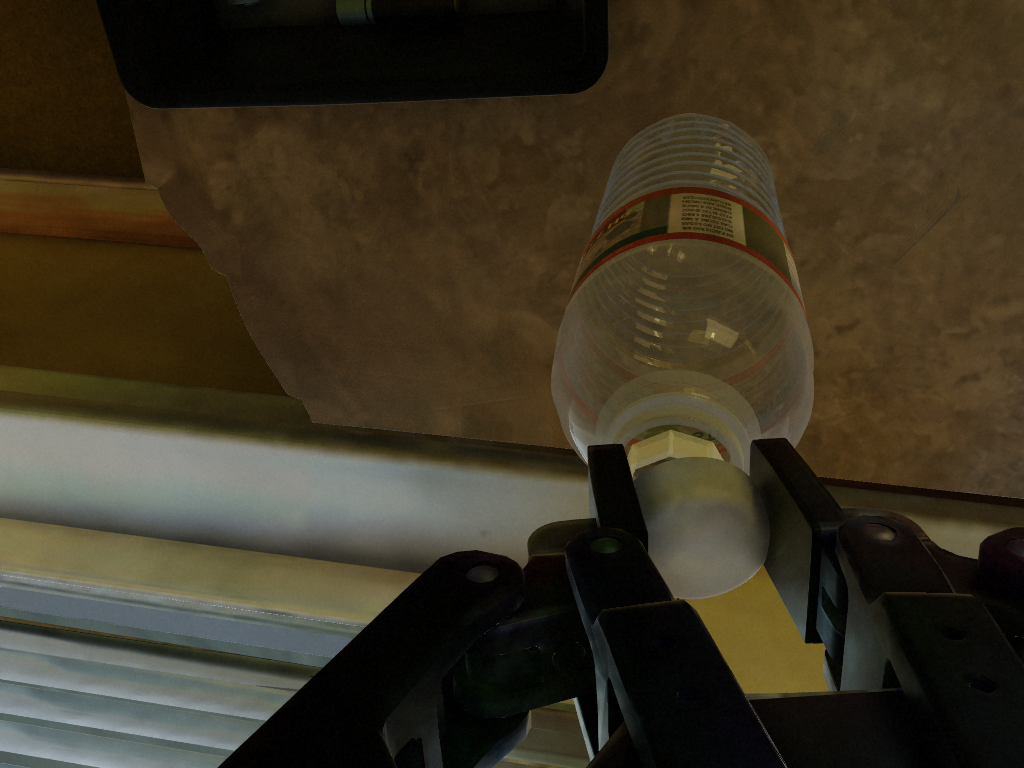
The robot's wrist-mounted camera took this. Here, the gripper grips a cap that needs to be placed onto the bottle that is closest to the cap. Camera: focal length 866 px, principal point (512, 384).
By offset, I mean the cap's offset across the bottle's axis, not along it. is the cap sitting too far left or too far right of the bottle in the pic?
too far right

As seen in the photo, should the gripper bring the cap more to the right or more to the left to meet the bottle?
It should bring it more to the left.

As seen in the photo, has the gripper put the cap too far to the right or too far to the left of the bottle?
It has put it too far to the right.

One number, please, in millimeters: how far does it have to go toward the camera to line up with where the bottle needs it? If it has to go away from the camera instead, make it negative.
-0.6 mm

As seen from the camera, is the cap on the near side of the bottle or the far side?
near

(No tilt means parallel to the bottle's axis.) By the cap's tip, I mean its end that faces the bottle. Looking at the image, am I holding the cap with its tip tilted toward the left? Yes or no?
Yes

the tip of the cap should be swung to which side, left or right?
right

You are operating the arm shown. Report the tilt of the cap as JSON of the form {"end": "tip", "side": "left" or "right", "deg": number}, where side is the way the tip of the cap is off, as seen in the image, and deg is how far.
{"end": "tip", "side": "left", "deg": 10}

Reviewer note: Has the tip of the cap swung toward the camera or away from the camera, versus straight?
The tip has swung 2° toward the camera.
